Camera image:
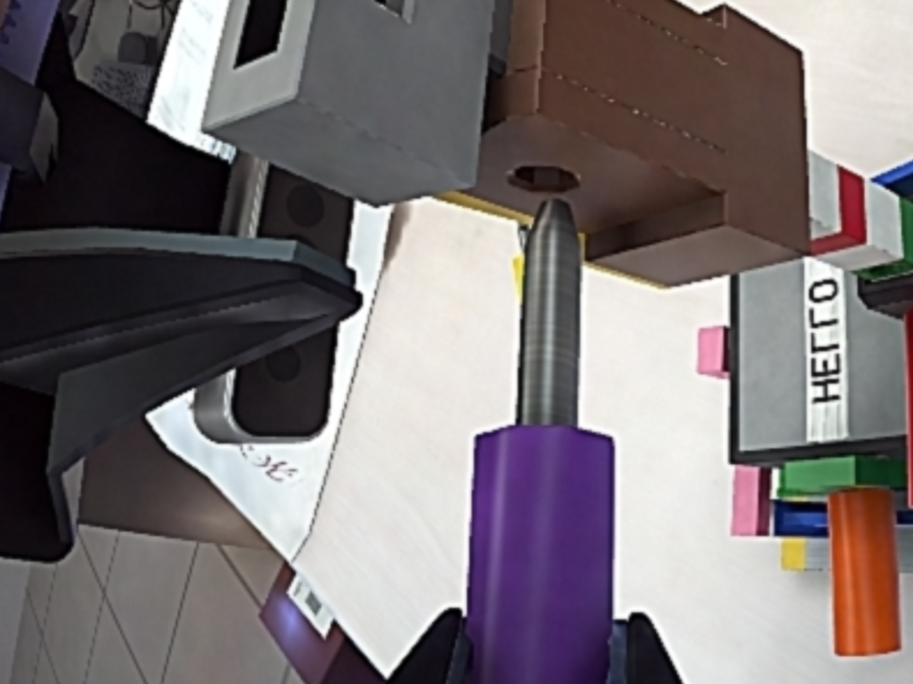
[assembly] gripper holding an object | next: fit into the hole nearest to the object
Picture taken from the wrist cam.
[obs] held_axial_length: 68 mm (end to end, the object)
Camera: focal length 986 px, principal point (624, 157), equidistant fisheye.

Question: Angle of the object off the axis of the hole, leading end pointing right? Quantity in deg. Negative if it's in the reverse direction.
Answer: -1

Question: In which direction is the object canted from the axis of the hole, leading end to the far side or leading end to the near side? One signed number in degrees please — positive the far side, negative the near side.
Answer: 9

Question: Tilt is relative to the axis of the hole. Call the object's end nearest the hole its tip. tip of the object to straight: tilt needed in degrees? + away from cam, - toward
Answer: -9°
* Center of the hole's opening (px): (543, 179)
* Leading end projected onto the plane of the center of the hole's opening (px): (556, 184)
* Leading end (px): (555, 204)
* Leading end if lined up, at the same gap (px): (541, 199)
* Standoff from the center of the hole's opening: 2.6 mm
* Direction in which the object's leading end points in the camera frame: [0.00, -0.85, 0.52]
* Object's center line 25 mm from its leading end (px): (547, 399)

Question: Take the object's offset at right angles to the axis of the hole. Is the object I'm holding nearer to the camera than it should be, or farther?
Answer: It's farther than it should be.

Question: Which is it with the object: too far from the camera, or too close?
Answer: Too far from the camera, 1.6 mm.
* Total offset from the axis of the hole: 2.3 mm
